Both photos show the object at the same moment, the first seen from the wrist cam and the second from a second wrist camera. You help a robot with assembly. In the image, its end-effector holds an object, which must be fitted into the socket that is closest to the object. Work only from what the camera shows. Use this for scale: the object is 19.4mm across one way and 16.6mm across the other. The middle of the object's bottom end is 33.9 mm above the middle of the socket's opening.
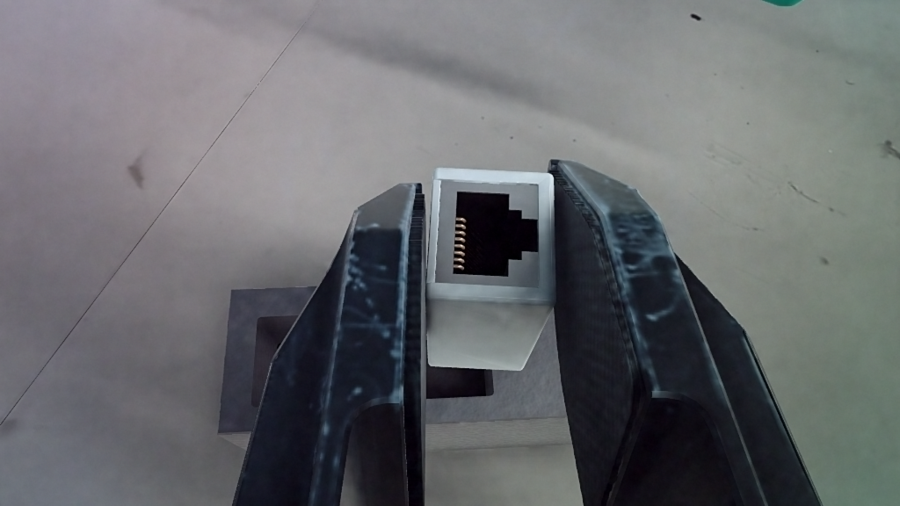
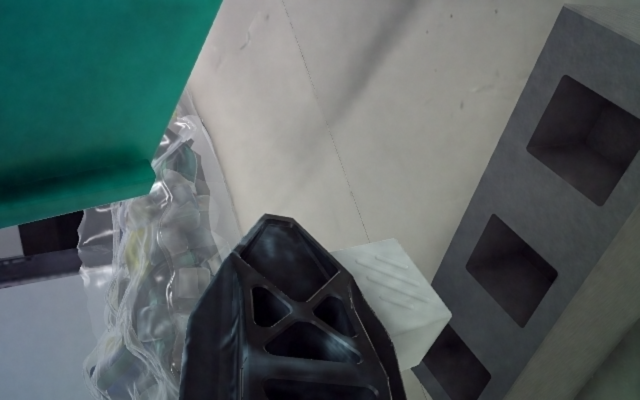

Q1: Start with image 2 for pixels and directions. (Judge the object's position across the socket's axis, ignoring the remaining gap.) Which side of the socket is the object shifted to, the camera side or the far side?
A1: The camera side, 5.0 mm.
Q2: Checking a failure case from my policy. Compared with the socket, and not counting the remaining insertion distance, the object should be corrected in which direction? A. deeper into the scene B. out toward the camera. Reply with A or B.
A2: A
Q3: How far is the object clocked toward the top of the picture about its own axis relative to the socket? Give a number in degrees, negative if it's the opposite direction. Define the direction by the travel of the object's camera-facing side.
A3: -5.7
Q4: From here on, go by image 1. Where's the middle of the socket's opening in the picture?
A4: [451, 351]
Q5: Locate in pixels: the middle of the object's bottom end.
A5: [477, 316]
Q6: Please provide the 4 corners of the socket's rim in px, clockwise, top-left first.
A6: [410, 310], [487, 307], [494, 395], [412, 399]
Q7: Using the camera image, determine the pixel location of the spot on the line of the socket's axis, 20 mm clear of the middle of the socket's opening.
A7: [453, 324]
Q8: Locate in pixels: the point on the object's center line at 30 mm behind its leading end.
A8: [489, 247]
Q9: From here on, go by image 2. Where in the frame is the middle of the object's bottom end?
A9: [407, 300]
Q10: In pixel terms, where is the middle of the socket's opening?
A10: [507, 270]
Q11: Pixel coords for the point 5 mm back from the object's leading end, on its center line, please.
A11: [387, 306]
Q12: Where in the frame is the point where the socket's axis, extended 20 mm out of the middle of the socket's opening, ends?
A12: [443, 287]
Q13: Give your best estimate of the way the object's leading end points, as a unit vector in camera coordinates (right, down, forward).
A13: [0.85, -0.13, 0.51]
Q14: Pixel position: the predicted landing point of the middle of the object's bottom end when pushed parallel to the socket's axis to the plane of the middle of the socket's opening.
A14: [524, 268]
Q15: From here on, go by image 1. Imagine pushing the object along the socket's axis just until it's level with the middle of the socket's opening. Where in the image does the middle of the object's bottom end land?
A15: [468, 365]
